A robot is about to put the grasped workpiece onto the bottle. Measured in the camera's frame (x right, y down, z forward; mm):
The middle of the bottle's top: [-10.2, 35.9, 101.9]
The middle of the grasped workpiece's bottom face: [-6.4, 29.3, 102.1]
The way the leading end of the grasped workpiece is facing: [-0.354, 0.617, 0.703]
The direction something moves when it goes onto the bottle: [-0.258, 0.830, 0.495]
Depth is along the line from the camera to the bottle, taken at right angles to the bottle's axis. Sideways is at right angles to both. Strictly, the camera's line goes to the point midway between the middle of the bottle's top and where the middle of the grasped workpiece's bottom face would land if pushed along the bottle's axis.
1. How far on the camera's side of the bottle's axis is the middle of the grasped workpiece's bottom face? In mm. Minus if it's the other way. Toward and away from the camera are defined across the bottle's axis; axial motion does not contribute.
-3.9
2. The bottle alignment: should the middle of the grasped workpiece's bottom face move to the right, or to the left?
left
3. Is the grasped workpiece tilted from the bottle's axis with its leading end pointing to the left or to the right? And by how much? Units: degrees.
left, 9°
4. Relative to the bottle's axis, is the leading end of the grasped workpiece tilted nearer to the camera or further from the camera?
further
